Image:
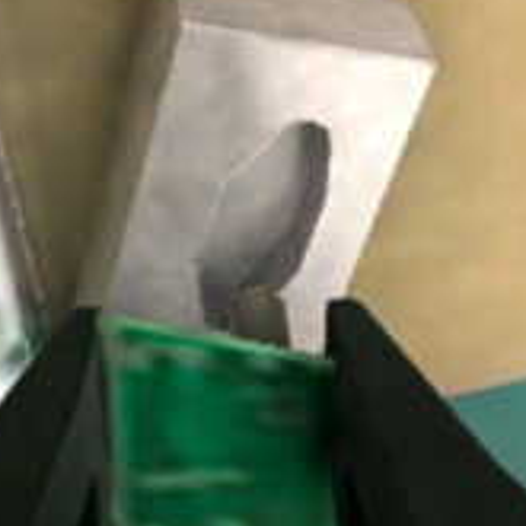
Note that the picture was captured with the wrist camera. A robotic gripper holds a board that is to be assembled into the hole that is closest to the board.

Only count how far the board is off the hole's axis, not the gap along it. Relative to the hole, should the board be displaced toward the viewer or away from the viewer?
Toward the viewer

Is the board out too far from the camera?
Yes

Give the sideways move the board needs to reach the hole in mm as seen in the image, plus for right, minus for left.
+7.2 mm
